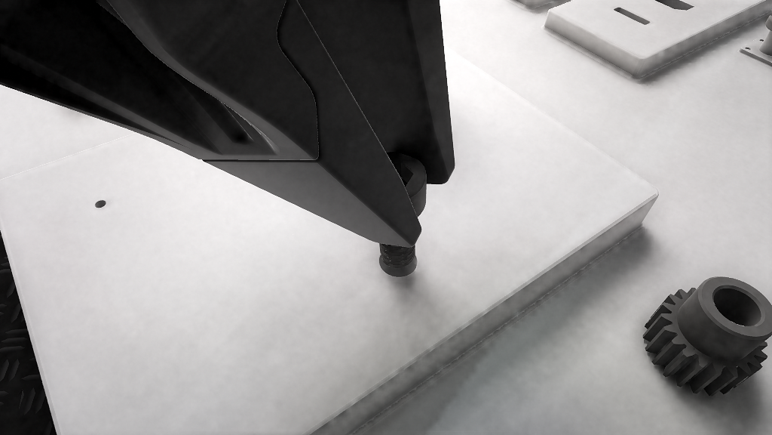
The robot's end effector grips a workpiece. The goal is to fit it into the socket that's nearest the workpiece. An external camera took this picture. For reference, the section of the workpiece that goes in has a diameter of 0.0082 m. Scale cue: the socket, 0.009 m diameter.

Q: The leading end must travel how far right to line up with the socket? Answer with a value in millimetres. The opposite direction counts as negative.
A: 0.3
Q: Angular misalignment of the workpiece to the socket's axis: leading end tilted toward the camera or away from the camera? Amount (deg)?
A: Away, 6 deg
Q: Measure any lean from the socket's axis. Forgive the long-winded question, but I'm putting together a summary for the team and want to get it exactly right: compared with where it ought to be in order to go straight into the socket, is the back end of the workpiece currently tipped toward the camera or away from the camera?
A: Toward
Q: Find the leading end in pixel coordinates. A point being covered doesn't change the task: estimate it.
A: (397, 253)
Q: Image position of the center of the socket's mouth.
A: (398, 260)
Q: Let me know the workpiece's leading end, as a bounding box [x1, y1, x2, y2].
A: [380, 239, 415, 268]
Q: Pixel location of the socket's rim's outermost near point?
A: (397, 276)
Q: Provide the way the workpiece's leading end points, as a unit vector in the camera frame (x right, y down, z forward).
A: [0.05, 0.58, 0.81]
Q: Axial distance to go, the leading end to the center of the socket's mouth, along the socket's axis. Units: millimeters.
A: 2.8 mm
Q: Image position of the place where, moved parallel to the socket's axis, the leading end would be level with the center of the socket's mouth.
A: (397, 260)
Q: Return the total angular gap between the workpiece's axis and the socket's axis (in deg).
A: 8 deg
